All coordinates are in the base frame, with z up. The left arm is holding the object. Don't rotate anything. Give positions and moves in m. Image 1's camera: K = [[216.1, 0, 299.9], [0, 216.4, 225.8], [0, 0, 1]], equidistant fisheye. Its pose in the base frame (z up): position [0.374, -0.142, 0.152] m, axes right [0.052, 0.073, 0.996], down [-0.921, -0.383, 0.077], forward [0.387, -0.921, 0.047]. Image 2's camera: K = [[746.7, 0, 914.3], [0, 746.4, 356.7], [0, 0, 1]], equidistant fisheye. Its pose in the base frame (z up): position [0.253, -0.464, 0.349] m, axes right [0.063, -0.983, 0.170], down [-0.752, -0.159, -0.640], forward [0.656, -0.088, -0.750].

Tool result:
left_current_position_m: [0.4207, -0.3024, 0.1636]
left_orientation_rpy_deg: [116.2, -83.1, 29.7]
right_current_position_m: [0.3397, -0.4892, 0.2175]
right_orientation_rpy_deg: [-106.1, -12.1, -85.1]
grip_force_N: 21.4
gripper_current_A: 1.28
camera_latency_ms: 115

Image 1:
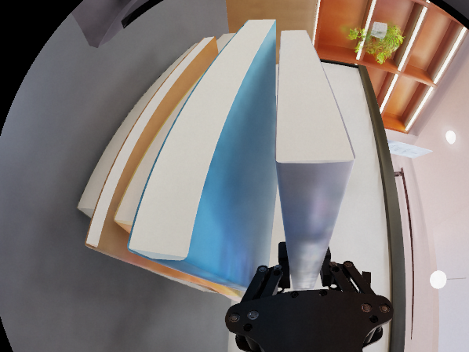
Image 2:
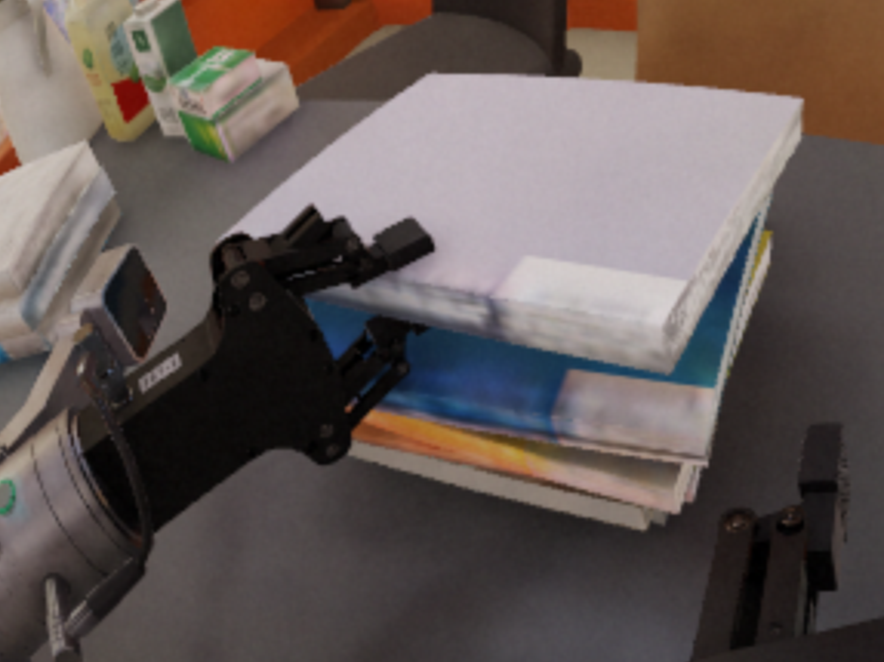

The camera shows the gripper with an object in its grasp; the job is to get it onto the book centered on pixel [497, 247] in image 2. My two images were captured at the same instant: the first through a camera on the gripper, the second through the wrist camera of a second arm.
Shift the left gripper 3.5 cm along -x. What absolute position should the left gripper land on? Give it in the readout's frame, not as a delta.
[0.3857, -0.3024, 0.1636]
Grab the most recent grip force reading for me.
21.4 N
